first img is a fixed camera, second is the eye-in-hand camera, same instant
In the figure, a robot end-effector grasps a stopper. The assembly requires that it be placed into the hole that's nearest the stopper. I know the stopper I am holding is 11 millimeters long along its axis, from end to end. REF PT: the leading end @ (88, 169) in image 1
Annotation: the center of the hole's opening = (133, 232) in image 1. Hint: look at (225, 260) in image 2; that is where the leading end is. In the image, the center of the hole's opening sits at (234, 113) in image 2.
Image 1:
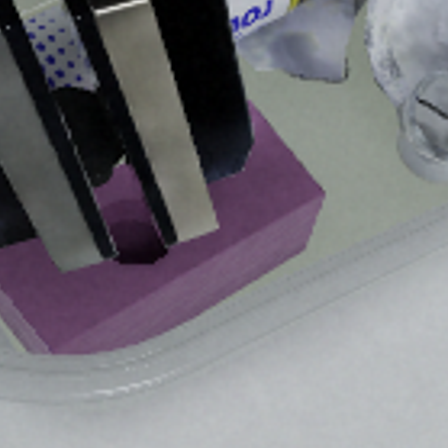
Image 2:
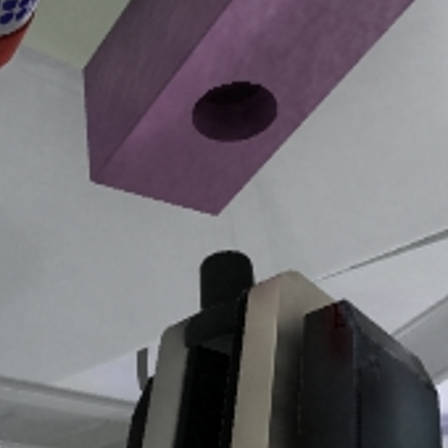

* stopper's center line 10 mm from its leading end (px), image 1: (76, 129)
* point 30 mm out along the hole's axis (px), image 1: (131, 119)
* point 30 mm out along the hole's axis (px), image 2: (278, 316)
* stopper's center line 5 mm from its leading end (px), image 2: (228, 300)
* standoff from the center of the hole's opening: 1.99 cm
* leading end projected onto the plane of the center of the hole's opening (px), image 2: (202, 134)
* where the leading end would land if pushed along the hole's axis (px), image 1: (95, 239)
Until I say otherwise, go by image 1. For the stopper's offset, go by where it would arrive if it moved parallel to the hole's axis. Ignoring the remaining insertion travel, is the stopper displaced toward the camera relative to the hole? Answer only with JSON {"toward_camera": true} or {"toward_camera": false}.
{"toward_camera": true}
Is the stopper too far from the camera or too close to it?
Too close to the camera, by 1.2 mm.
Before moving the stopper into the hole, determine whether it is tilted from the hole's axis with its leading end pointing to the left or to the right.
right
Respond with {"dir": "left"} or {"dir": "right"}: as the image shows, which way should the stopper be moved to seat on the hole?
{"dir": "right"}
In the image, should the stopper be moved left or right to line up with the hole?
Right
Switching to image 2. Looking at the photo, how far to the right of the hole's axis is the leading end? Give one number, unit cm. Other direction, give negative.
-0.46
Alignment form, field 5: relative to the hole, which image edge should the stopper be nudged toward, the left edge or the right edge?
Right edge
